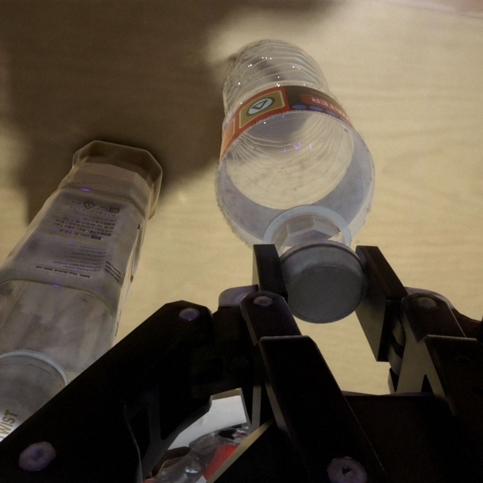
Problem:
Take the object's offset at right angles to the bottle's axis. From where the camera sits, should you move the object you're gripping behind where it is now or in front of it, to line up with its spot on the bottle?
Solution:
In front
